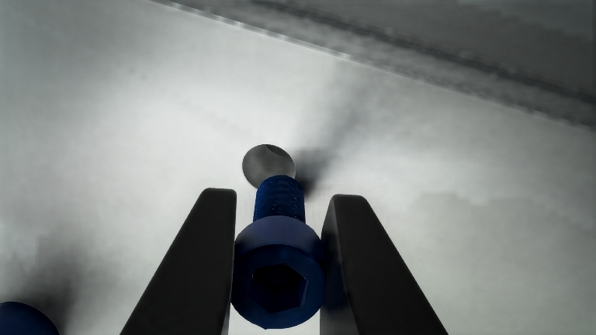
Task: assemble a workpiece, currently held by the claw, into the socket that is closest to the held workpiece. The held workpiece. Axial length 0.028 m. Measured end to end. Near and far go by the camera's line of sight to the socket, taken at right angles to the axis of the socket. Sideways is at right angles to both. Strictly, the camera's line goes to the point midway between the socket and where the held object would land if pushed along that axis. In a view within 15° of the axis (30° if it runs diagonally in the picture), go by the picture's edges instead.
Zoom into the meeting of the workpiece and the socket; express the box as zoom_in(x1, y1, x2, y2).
zoom_in(160, 85, 410, 335)
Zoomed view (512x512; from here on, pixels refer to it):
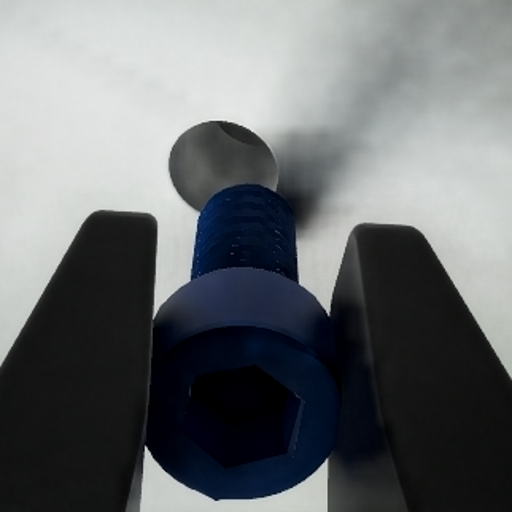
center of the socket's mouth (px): [222, 172]
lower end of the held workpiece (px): [246, 226]
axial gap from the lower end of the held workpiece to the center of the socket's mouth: 1.2 mm
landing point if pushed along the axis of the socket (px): [249, 219]
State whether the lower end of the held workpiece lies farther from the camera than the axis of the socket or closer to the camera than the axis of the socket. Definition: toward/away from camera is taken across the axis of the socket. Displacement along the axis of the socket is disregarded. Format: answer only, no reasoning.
farther
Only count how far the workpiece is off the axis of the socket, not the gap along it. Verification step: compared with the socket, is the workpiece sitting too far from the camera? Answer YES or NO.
YES
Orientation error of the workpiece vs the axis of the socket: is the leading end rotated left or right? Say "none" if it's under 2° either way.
left
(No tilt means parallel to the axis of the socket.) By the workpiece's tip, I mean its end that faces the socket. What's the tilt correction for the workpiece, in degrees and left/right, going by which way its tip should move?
8° right
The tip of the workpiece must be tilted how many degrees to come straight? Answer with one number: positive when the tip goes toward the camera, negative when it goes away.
+10°
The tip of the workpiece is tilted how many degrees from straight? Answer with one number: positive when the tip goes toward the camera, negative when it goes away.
-10°
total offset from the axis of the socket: 4.8 mm
